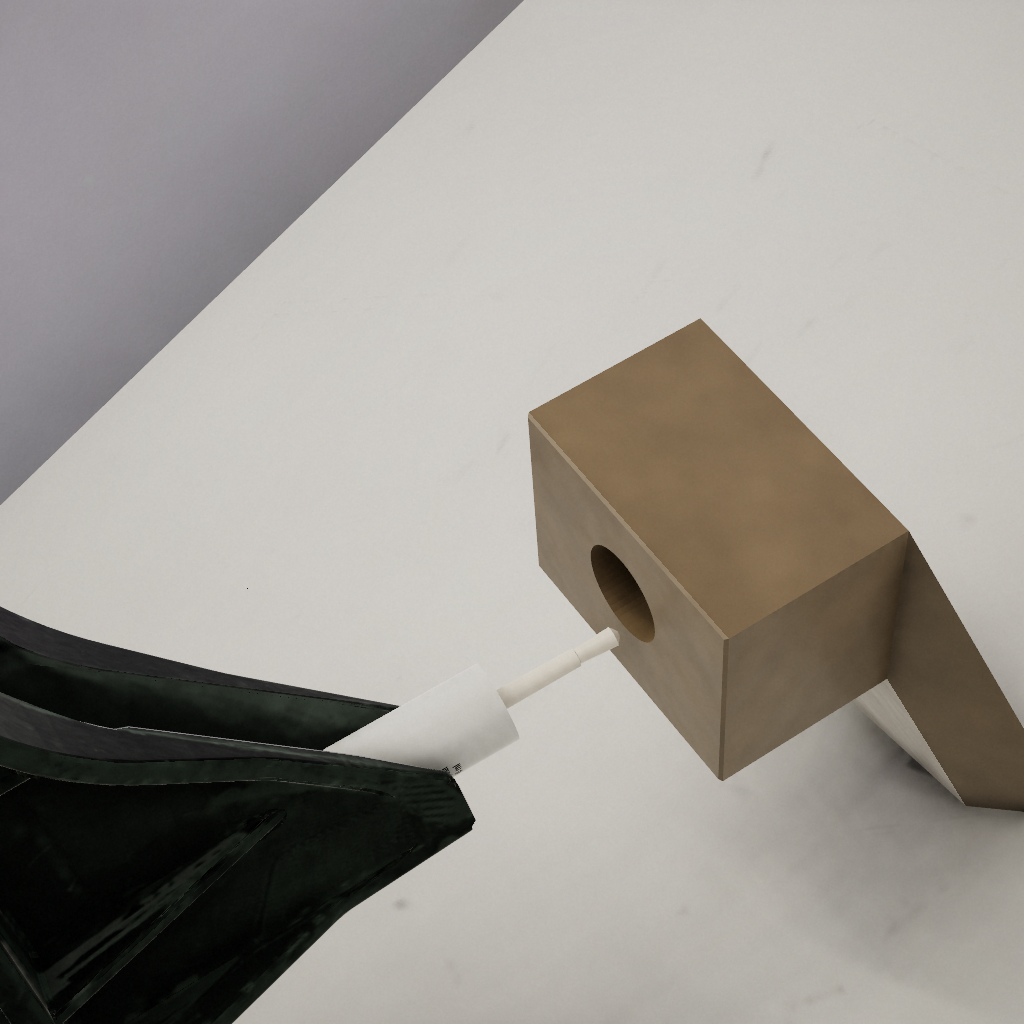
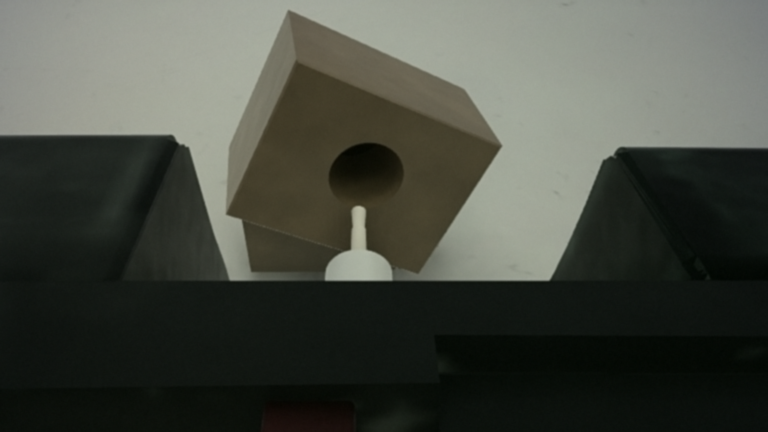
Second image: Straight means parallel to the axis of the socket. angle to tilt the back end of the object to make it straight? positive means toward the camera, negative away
+2°

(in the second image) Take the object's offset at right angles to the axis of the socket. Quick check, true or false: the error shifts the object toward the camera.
False

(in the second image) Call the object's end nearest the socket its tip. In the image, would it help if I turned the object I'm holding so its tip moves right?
No

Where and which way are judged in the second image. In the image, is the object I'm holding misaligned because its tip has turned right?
Yes

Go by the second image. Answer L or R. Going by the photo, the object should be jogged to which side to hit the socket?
R

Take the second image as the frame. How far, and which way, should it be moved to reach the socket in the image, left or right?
4.2 mm right

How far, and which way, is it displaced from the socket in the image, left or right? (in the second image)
4.2 mm left
